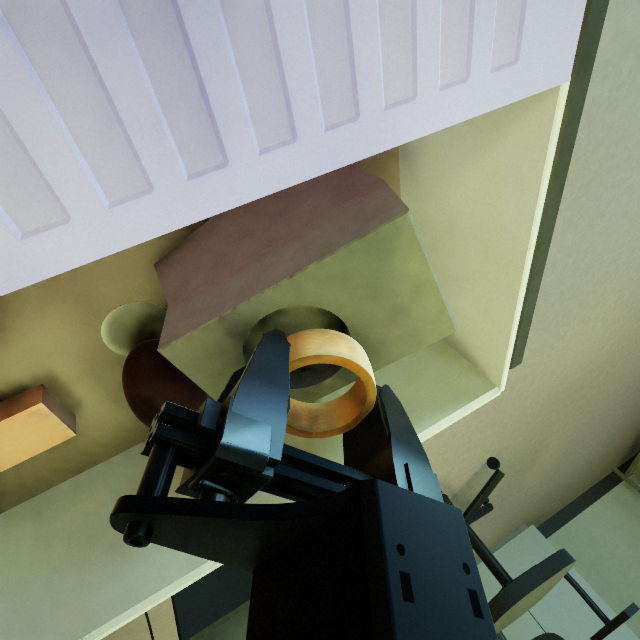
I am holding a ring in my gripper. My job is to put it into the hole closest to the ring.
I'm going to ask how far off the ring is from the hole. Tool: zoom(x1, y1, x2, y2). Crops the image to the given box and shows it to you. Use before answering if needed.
zoom(180, 230, 390, 440)
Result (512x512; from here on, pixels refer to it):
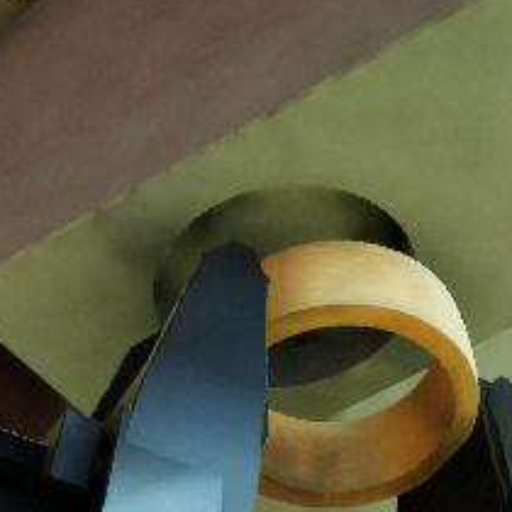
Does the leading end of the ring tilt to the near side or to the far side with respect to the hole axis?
far side
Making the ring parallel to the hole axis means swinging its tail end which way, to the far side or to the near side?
far side
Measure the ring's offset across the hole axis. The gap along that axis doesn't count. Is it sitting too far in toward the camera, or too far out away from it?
Too far out away from it
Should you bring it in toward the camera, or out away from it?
In toward the camera
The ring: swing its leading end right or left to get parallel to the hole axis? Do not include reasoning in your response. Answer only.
left
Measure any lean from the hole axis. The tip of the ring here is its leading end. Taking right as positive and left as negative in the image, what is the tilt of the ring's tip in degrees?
4°
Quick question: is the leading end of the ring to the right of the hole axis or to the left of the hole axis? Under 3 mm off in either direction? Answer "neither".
right
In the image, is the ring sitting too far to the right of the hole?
Yes
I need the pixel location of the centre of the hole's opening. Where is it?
[287, 294]
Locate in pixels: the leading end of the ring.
[333, 345]
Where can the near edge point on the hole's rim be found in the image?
[265, 187]
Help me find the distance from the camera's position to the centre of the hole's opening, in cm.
15.3 cm
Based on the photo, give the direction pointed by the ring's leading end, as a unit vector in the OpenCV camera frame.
[-0.08, -0.55, 0.83]
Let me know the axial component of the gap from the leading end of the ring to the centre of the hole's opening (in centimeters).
0.75
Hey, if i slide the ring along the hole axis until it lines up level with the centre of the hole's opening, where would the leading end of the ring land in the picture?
[326, 313]
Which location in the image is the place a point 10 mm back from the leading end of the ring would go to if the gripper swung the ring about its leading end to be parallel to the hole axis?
[343, 393]
